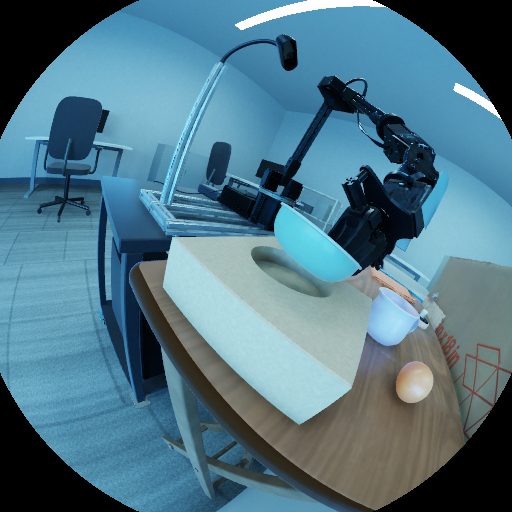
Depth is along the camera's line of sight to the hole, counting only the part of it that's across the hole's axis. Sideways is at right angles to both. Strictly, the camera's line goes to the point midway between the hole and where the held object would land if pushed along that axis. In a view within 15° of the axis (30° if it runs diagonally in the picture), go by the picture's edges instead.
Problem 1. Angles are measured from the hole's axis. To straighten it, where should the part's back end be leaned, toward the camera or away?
It should be leaned toward the camera.

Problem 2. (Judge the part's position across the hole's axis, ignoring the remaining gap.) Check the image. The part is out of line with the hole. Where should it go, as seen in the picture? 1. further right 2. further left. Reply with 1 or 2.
2

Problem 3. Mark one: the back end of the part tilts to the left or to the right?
right

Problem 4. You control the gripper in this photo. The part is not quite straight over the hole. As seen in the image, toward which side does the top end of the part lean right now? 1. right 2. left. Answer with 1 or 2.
1
